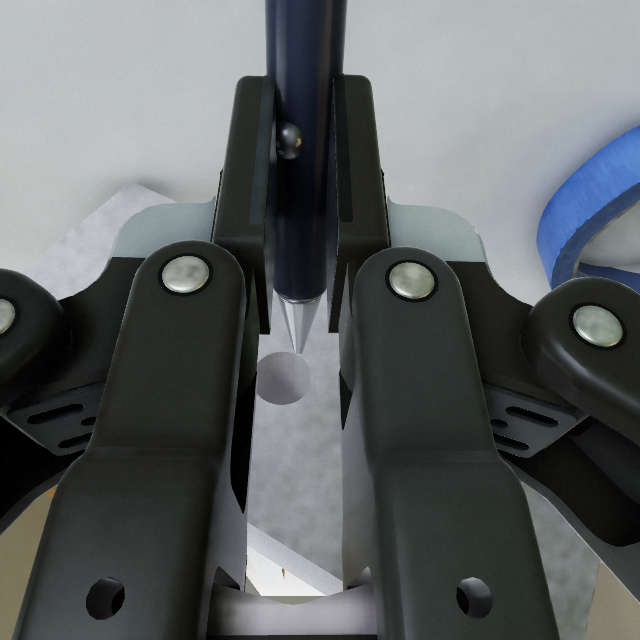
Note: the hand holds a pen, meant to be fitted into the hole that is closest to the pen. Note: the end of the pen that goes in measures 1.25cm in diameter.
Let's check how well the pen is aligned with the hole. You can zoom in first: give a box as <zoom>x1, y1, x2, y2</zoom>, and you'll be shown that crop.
<zoom>150, 130, 500, 480</zoom>
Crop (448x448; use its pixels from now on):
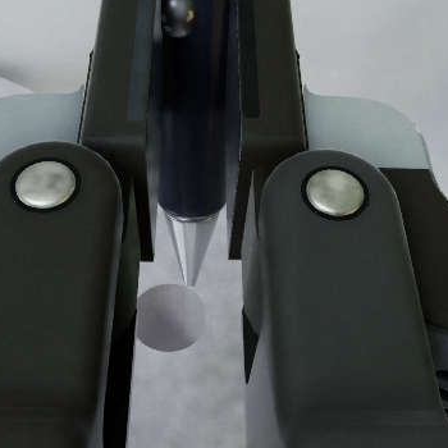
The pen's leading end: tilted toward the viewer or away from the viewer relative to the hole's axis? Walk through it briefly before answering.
Leading end at [189, 285]
50 mm back along its center line: [195, 22]
If it were straight, that would be at [189, 78]
The difference has a component of 67.9 px away from the viewer
At about 4.91 px/mm, that's 67.9 / 4.91 = 13.8 mm
Its rear end leans asin(13.8 / 50) = 16° that way, so its leading end points toward the viewer
Final answer: Toward
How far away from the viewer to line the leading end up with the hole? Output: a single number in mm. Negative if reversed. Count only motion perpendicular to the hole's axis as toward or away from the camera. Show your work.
Leading end at [189, 285], hole at [168, 316]
Gap along the axis ≈ 29.9 mm
Pushed straight in, it lands at [190, 351]
Its miss has a component of 36.0 px toward the viewer
Scale that way ≈ 3.87 px/mm
Offset = 36.0 / 3.87 = 9.3 mm
Final answer: 9.3
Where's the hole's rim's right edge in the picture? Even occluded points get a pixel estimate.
[207, 315]
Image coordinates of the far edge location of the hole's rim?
[168, 283]
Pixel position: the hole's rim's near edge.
[169, 352]
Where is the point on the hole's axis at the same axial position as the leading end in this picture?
[164, 245]
